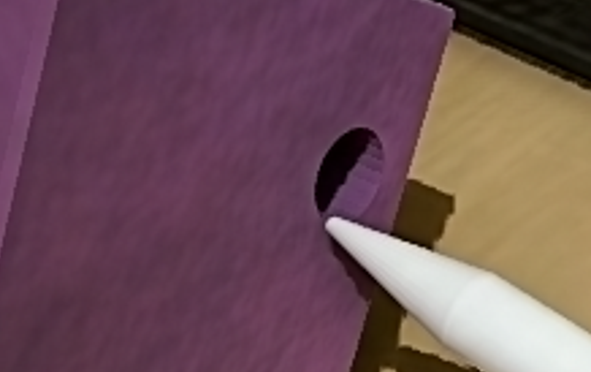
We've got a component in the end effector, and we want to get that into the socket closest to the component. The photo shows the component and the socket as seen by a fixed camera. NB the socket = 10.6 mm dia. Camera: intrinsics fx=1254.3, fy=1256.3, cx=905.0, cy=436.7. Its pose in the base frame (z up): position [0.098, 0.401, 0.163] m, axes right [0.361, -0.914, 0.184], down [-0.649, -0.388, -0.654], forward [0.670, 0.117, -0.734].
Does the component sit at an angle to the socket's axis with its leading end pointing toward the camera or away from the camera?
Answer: Toward
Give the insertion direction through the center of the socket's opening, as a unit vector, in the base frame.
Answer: [0.00, 1.00, 0.00]
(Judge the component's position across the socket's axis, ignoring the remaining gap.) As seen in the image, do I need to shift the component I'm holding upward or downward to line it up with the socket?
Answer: upward
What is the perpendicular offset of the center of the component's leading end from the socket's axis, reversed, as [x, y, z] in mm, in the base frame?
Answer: [6.4, 0.0, 0.5]
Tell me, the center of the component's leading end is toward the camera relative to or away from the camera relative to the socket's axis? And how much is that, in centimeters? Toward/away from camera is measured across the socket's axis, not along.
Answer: Toward, 0.40 cm
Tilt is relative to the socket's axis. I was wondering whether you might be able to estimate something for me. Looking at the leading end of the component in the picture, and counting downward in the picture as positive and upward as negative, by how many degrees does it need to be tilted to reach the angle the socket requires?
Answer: +8.9°
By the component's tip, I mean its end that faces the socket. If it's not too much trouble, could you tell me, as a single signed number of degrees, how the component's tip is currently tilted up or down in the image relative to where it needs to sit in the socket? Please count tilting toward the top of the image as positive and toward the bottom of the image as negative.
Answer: +8.9°
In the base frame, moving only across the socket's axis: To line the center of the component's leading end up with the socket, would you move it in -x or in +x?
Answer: +x
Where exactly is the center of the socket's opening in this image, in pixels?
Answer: [350, 177]
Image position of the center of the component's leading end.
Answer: [329, 222]
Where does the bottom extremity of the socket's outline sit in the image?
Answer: [330, 224]
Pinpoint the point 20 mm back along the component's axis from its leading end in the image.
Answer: [496, 327]
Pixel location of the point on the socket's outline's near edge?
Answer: [321, 163]
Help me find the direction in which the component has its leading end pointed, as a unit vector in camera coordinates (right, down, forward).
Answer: [-0.85, -0.53, 0.03]
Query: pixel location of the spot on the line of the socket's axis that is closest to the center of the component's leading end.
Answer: [369, 185]
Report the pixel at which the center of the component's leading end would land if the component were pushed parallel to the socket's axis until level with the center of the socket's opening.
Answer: [309, 213]
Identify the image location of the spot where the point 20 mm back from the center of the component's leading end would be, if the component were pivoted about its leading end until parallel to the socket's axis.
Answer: [504, 297]
